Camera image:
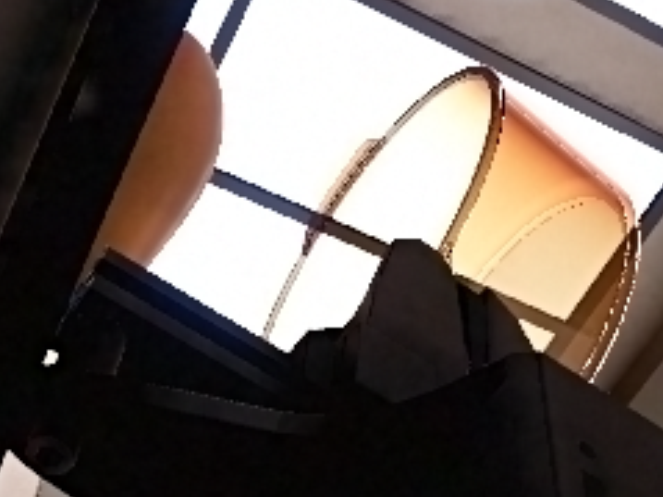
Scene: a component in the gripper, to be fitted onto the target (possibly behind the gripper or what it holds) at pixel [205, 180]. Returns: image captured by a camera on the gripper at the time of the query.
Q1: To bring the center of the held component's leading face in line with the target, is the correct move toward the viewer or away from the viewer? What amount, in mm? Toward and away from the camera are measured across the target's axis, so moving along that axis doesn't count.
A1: Hard to tell from this view: probably between 21.0 mm toward and 5.0 mm toward. A closer look or another angle would help.
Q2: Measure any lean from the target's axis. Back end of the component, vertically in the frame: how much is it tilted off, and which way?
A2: 9°, down
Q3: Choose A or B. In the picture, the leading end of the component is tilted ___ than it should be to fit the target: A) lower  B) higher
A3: B
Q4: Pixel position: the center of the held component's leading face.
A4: (360, 247)
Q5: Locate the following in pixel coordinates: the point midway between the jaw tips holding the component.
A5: (417, 305)
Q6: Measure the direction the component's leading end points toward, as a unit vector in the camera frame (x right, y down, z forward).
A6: [-0.82, -0.51, -0.25]
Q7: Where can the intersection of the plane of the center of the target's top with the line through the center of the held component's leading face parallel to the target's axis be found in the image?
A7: (199, 177)
